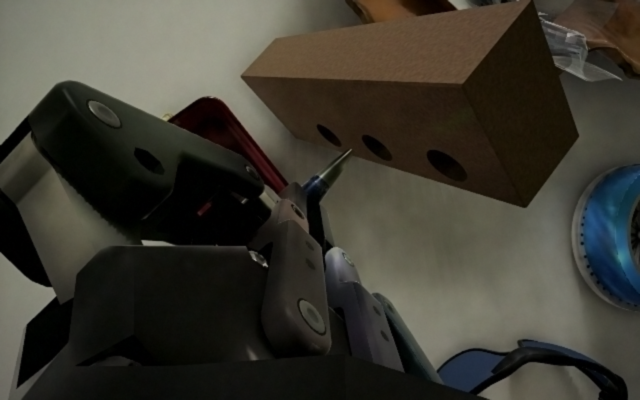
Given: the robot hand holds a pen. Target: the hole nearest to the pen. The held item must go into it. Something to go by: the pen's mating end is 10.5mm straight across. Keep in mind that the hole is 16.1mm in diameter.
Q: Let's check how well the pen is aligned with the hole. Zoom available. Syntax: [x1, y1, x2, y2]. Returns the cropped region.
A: [270, 70, 420, 220]
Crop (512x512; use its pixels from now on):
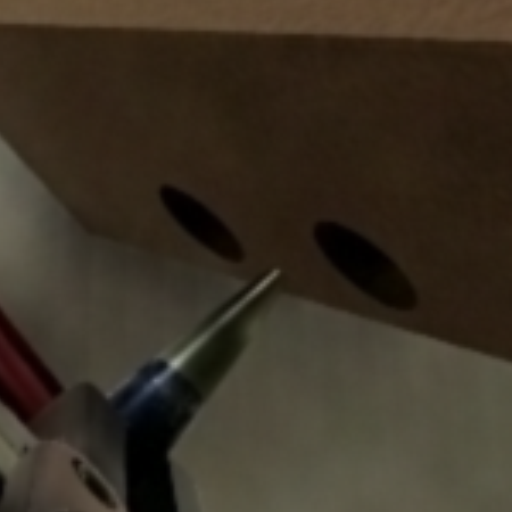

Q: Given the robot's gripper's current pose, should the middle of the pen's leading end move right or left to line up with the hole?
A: right

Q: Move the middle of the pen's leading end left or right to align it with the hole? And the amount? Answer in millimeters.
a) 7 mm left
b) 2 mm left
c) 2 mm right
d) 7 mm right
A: d

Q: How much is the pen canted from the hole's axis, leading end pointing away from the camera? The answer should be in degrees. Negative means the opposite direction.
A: +3

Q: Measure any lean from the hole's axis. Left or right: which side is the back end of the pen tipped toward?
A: Left

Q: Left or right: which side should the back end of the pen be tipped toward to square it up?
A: Right

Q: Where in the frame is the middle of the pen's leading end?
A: (281, 274)

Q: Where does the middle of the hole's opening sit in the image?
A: (364, 266)

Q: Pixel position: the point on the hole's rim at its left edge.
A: (314, 224)

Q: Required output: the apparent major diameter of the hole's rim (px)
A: 131 px

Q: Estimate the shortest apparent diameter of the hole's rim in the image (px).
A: 44 px

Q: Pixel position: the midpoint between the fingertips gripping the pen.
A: (75, 485)

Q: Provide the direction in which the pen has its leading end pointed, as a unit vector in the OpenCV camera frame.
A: [0.67, -0.72, 0.20]

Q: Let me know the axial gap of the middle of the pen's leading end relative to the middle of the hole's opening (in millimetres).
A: 7 mm

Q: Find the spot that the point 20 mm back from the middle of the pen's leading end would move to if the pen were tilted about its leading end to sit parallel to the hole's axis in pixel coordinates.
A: (178, 395)

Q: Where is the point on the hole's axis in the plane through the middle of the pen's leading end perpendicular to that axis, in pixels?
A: (330, 307)
